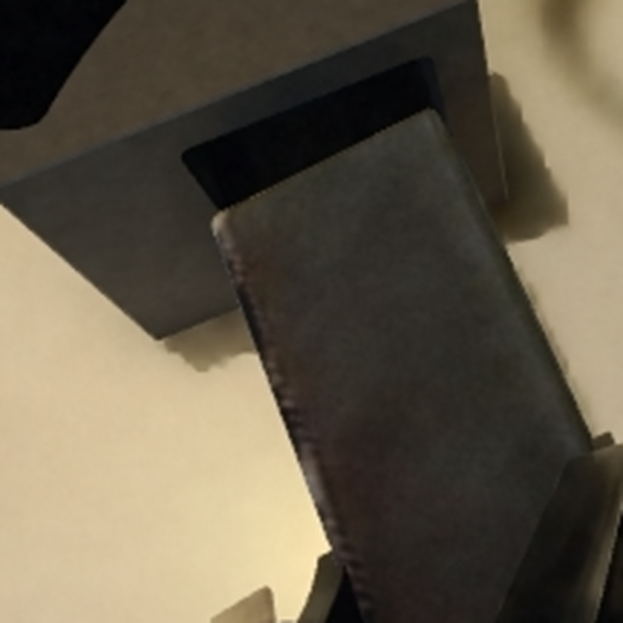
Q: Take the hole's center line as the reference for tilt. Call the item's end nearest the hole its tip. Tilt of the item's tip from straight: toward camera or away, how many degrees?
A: Toward, 5.3°
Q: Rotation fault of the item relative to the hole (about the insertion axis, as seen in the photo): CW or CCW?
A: CCW
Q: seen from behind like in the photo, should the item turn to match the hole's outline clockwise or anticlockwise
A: clockwise
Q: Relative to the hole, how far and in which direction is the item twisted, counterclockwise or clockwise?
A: It's twisted 8.8° counterclockwise.
